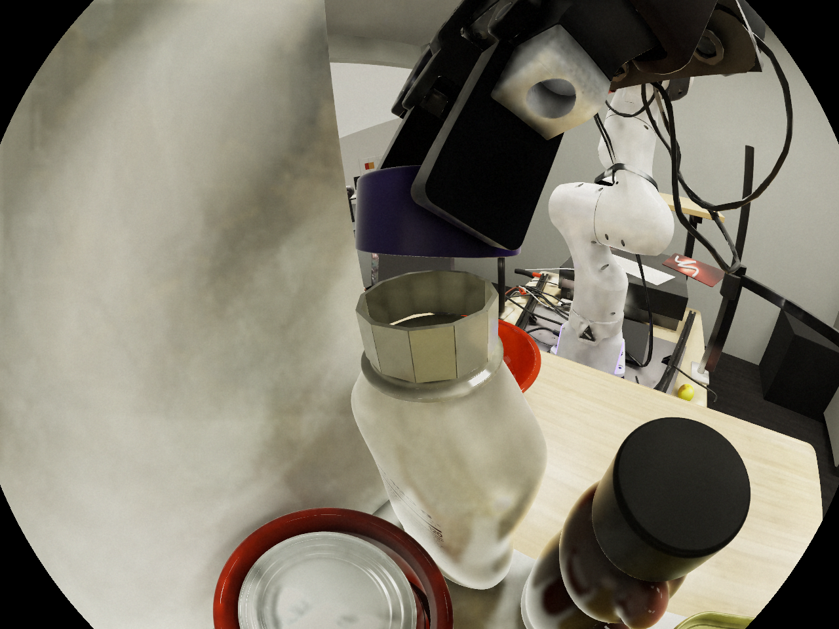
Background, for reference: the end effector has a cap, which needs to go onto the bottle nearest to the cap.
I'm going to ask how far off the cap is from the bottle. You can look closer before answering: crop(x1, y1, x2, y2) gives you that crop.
crop(270, 130, 610, 470)
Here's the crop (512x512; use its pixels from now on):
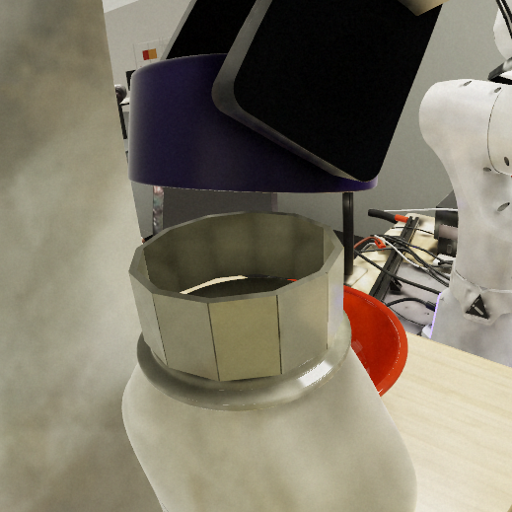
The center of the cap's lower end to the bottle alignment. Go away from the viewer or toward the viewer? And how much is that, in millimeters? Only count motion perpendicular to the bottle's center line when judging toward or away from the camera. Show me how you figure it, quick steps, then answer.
Leading end at (254, 179), bottle at (234, 246)
Gap along the axis ≈ 10.6 mm
Pushed straight on, it lands at (259, 237)
Its miss has a component of 7.0 px away from the viewer
Scale that way ≈ 2.32 px/mm
Offset = 7.0 / 2.32 = 3.0 mm
=> Toward, 3.0 mm
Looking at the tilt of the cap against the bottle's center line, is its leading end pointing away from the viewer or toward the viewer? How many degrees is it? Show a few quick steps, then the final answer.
Leading end at (254, 179)
10 mm back along its center line: (255, 119)
If it were straight, that would be at (248, 120)
The difference has a component of 1.7 px away from the viewer
At about 0.95 px/mm, that's 1.7 / 0.95 = 1.8 mm
Its upper end leans asin(1.8 / 10) = 10° that way, so its leading end points toward the viewer
=> Toward, 10 degrees
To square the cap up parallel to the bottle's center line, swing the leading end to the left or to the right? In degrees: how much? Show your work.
Leading end at (254, 179)
10 mm back along its center line: (255, 119)
If it were straight, that would be at (248, 120)
The difference has a component of 7.2 px to the right
At about 6.17 px/mm, that's 7.2 / 6.17 = 1.2 mm
Its upper end leans asin(1.2 / 10) = 7° that way, so its leading end points to the left
=> Right, 7 degrees
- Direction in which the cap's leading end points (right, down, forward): [-0.01, 0.95, 0.30]
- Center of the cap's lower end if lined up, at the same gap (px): (228, 186)
